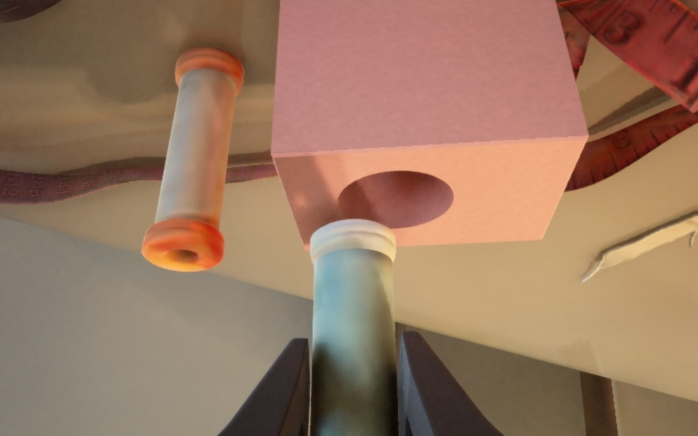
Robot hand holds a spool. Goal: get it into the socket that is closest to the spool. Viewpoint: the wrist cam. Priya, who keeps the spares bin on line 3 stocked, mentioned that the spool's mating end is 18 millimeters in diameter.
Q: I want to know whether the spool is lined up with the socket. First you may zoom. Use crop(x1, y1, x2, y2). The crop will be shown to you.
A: crop(150, 56, 530, 436)
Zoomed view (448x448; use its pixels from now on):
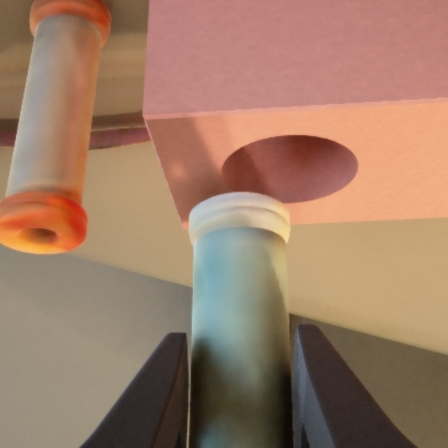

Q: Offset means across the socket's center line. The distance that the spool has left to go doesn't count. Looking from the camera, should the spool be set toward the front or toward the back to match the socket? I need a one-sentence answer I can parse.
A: It should be set toward the front.

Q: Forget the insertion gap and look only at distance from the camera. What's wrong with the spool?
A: Too far from the camera.

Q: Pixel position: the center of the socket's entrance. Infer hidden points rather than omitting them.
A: (289, 172)

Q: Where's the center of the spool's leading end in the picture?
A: (239, 212)

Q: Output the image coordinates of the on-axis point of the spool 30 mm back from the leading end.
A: (240, 379)

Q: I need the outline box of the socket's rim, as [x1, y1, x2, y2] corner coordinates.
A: [221, 135, 358, 203]

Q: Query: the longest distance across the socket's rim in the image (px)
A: 137 px

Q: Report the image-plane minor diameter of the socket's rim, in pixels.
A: 68 px

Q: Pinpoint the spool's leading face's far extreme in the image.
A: (241, 233)

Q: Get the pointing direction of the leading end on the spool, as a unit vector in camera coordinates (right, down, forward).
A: [0.00, -0.88, 0.47]

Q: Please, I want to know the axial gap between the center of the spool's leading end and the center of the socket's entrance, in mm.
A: 2.8 mm

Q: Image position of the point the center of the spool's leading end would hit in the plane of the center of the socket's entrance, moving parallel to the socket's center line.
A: (239, 198)
